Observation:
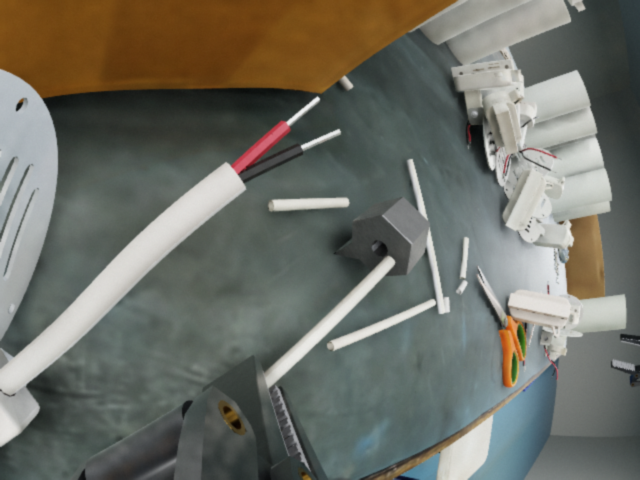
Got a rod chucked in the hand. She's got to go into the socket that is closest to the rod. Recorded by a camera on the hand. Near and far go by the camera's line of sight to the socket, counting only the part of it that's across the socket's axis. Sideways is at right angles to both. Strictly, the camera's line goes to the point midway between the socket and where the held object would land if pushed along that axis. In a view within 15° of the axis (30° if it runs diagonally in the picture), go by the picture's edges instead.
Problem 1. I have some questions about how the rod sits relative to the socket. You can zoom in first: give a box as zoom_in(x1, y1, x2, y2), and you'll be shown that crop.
zoom_in(350, 230, 450, 330)
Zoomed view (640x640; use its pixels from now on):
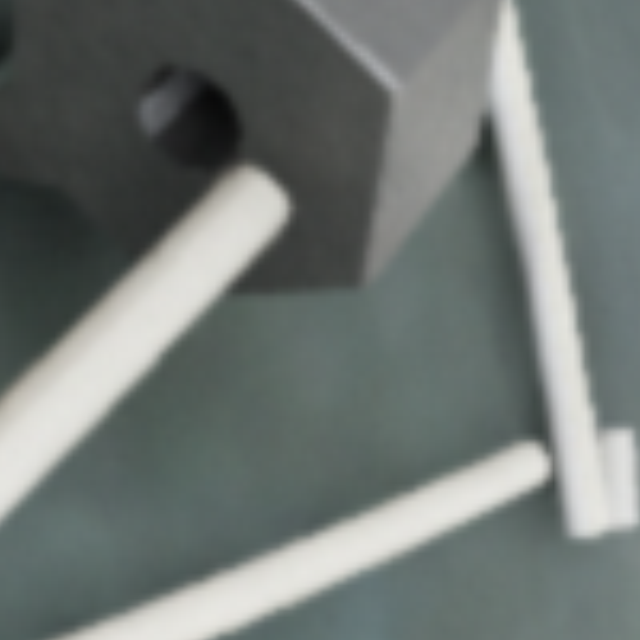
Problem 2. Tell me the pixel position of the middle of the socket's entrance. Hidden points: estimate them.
(188, 118)
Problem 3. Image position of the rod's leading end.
(258, 195)
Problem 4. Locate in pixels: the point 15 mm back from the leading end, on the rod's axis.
(125, 332)
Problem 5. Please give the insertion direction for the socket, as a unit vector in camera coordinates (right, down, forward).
[0.62, -0.48, 0.62]
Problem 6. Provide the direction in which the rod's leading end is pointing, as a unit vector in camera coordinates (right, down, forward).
[0.69, -0.56, 0.46]
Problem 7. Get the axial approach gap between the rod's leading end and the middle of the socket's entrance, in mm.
1
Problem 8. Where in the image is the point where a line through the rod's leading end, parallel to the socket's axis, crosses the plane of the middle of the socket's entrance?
(267, 185)
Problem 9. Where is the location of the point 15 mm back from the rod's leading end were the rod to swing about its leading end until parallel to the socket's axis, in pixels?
(147, 317)
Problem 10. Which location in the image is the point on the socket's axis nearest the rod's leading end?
(178, 128)
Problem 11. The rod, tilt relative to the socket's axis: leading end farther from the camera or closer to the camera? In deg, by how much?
11° closer
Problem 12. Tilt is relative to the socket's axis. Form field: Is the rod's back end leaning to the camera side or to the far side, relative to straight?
The back end leans 11° to the far side.
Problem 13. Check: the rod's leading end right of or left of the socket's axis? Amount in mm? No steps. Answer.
7 mm right
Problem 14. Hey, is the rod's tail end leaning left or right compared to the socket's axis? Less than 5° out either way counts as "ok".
ok
